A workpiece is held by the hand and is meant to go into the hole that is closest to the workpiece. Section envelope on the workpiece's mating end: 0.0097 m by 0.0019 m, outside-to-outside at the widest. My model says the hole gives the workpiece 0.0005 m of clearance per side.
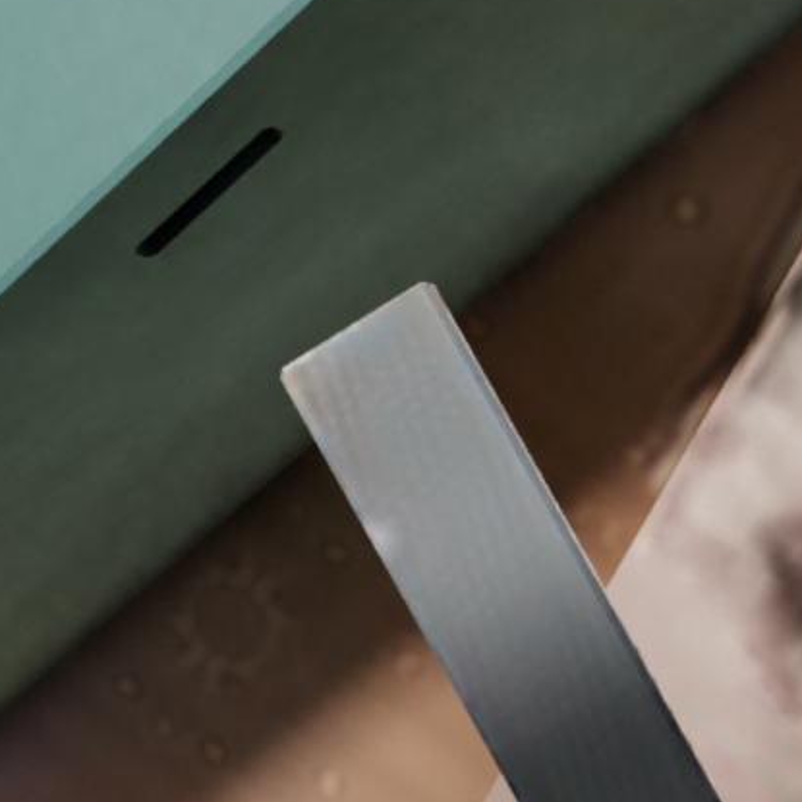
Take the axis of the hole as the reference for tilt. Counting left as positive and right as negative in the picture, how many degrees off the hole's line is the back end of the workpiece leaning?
8°

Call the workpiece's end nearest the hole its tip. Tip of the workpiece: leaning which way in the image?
Right

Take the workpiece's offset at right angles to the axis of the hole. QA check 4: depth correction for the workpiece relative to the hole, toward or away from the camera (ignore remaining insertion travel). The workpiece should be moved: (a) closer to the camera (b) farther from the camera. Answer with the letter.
b

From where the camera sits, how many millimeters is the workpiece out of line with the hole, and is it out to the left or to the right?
1.9 mm, to the right

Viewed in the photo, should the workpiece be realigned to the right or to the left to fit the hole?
Left

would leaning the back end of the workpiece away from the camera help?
no

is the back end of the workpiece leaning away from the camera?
yes

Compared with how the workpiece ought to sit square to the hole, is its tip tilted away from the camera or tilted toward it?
Toward it
